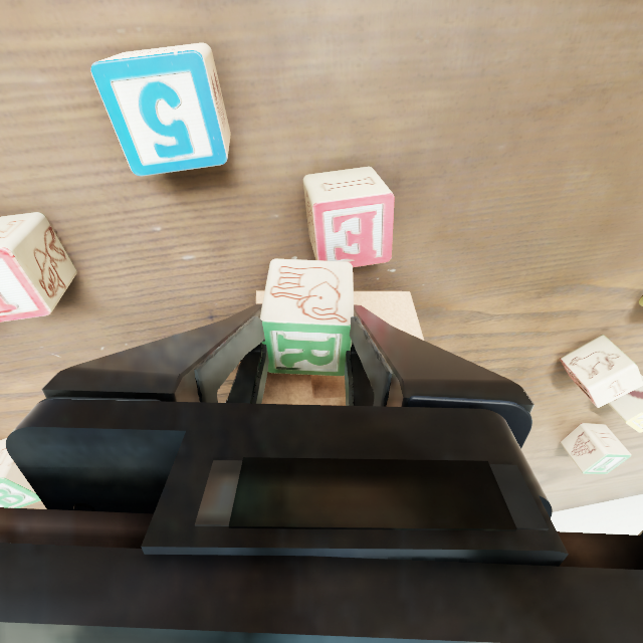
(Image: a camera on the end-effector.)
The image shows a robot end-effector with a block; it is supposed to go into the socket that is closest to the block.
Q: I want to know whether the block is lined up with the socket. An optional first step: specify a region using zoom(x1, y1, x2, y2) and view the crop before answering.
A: zoom(150, 230, 460, 540)
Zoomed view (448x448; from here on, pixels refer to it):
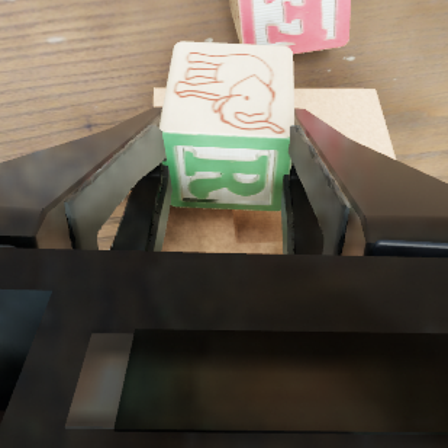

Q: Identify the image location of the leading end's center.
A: (229, 163)

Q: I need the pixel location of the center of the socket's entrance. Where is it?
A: (283, 190)

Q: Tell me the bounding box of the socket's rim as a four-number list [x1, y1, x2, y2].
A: [225, 144, 344, 243]

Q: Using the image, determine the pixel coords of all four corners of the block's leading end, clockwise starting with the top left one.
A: (182, 119), (283, 124), (284, 213), (168, 207)

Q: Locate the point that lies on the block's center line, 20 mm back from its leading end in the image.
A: (229, 114)

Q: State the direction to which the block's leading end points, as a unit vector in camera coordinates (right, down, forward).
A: [-0.03, 0.64, 0.77]

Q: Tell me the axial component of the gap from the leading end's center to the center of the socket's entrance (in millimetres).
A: 9.9

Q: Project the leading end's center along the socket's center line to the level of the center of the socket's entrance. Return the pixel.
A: (225, 180)

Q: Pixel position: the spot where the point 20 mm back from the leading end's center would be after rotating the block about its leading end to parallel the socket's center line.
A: (240, 122)

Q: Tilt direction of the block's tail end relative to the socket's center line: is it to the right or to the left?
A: left

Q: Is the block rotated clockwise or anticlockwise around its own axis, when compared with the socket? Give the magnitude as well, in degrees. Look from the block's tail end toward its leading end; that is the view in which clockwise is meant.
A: 9° clockwise

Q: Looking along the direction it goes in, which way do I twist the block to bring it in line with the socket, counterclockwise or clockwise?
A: Twist it 9° counterclockwise.

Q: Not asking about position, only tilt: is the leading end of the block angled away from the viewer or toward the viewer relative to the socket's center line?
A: toward

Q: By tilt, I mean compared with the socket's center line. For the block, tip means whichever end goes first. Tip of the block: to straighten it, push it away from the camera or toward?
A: Away

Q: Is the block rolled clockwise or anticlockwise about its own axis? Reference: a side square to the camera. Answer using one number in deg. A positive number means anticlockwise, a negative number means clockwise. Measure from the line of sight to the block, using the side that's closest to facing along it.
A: -3

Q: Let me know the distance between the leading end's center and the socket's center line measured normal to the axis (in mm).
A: 17.1
